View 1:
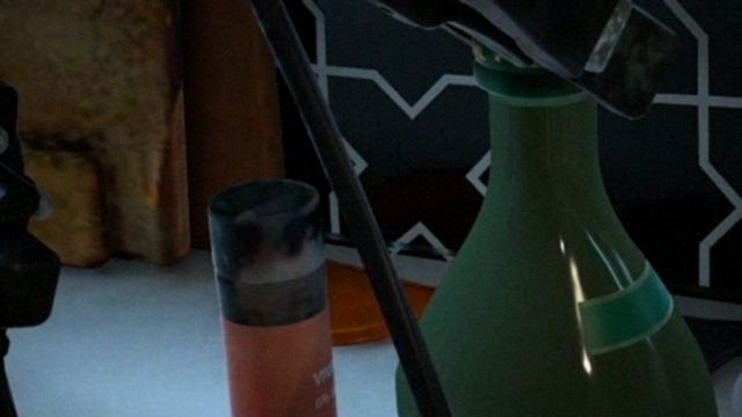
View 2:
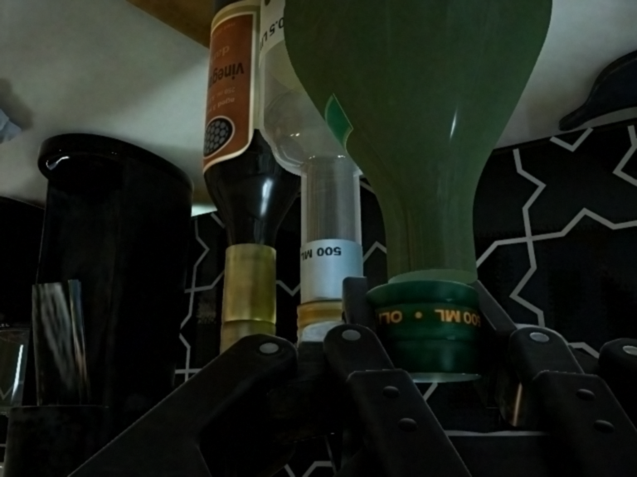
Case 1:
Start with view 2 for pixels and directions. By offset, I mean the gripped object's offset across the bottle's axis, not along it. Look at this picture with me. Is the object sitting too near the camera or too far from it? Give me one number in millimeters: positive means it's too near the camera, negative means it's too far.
+4.4 mm

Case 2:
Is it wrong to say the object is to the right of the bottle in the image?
Yes
